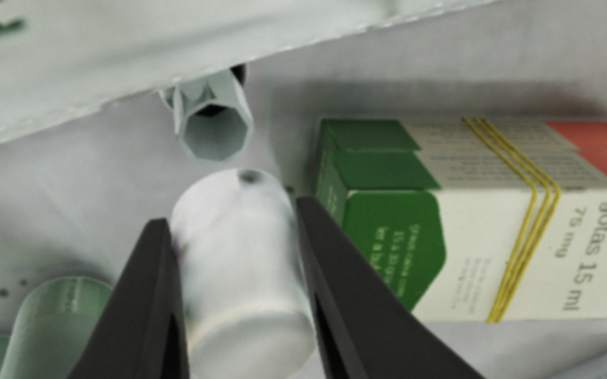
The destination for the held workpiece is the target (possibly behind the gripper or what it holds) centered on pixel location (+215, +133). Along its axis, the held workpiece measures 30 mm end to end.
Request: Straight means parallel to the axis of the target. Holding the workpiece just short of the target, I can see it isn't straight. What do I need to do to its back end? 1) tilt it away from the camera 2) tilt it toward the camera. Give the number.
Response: 2
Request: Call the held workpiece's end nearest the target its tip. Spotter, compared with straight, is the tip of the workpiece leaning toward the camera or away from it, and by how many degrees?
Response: Toward the camera, 5.8°
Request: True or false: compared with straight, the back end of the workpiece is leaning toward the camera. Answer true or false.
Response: false
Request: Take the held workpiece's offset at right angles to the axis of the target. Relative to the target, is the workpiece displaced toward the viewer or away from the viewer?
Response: Away from the viewer
